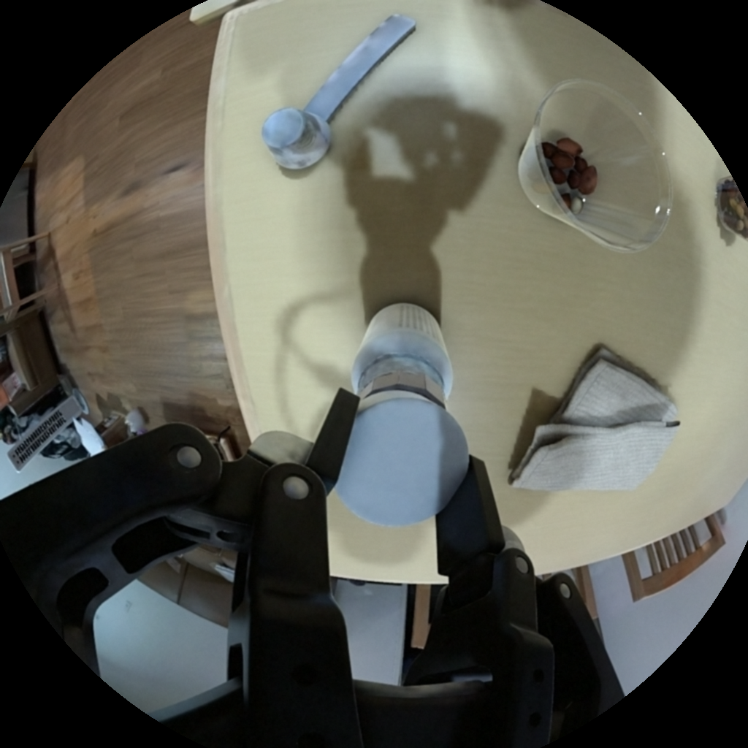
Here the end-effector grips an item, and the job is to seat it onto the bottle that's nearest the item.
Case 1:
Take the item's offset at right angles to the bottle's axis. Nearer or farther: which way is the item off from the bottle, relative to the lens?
Farther
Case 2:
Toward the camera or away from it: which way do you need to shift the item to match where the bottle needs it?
Toward
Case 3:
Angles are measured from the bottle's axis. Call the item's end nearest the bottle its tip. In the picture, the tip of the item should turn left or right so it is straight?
right
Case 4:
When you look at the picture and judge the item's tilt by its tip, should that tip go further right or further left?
The tip should go further right.
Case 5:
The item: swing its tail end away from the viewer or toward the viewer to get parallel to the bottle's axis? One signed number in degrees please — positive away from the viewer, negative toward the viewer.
25.1
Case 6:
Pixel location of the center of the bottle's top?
(400, 426)
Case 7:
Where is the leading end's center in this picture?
(394, 450)
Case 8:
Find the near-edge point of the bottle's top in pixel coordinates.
(403, 383)
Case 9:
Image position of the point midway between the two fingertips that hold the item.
(402, 445)
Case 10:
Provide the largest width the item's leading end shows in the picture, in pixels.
121 px
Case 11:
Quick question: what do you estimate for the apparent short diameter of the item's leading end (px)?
112 px
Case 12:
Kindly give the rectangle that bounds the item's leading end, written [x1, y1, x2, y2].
[332, 390, 451, 504]
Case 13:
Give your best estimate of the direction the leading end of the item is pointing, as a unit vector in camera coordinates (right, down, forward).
[-0.09, -0.06, 0.99]
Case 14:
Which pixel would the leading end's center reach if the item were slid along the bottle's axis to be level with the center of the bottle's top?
(395, 431)
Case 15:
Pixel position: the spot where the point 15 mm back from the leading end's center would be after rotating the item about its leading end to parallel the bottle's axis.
(391, 482)
